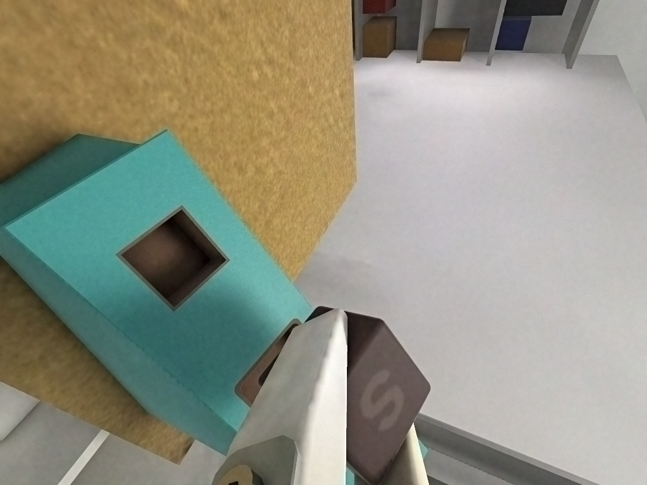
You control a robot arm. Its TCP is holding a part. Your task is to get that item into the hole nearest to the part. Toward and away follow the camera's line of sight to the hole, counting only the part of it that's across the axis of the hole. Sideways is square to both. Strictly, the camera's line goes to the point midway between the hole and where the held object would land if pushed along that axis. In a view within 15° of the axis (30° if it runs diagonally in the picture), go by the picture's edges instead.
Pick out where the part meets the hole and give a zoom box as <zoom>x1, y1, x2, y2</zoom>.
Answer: <zoom>160, 190, 450, 480</zoom>
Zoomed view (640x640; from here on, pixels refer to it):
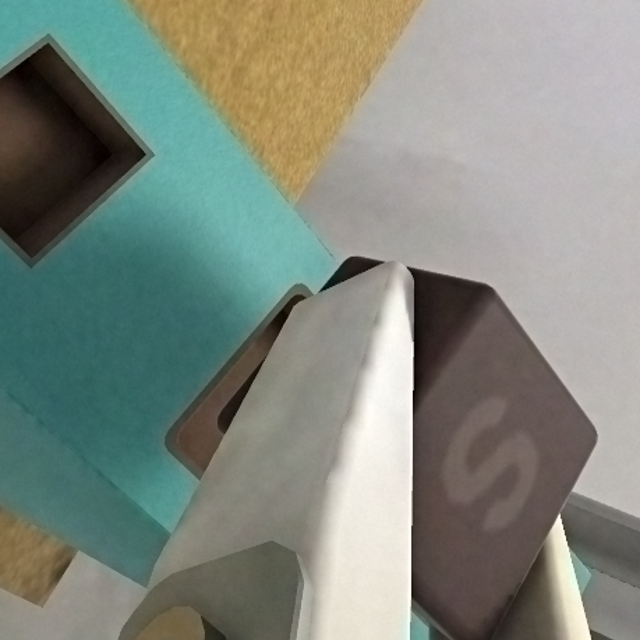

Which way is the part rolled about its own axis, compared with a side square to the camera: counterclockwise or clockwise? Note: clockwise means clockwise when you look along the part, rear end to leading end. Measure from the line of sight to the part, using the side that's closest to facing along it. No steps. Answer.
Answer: clockwise

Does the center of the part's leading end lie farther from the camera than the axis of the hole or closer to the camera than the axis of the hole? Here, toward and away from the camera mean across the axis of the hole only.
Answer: closer

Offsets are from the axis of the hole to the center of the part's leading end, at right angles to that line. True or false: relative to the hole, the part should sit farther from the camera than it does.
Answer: True

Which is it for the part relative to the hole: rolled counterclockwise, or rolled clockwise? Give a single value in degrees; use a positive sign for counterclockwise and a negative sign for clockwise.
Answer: 0

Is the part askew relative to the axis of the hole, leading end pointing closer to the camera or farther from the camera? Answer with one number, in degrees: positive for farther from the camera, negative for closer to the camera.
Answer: 0
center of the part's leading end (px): [342, 395]
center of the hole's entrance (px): [292, 417]
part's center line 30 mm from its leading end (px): [479, 465]
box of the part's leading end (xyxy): [206, 249, 450, 545]
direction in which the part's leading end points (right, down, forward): [-0.57, 0.04, 0.82]
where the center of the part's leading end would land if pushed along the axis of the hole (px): [261, 356]
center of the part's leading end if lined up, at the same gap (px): [377, 467]
